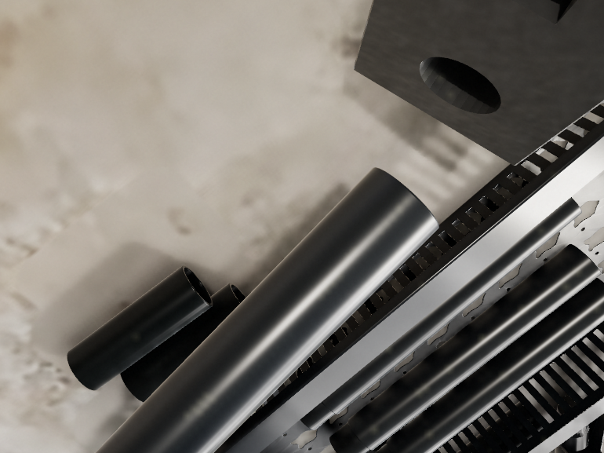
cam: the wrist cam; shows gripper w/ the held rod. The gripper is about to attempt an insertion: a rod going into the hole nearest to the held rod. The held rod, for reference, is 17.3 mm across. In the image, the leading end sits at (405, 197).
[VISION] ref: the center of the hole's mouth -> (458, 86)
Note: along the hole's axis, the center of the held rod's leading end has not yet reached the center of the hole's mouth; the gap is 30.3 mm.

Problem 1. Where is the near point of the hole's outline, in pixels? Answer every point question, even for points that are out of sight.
(471, 67)

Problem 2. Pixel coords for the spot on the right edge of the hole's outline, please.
(498, 108)

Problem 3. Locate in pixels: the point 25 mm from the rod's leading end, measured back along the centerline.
(316, 288)

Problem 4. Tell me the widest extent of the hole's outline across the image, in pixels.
90

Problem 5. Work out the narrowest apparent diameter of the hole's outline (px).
42

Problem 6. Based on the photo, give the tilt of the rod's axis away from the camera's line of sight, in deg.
80

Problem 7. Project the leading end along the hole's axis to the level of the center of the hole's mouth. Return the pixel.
(489, 72)

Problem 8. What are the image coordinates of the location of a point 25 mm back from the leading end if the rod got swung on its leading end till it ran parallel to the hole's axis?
(335, 302)

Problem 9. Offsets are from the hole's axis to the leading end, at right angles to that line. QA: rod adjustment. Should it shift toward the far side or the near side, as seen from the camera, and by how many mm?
Far side, 11.5 mm

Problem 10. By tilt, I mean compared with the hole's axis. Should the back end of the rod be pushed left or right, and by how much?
Right, 11°

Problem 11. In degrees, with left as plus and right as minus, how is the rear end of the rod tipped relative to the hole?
+11°

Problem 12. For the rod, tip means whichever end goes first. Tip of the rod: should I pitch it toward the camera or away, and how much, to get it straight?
Away, 6°

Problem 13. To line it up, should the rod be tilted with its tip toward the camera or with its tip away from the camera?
Tilt it 6° with its tip away from the camera.
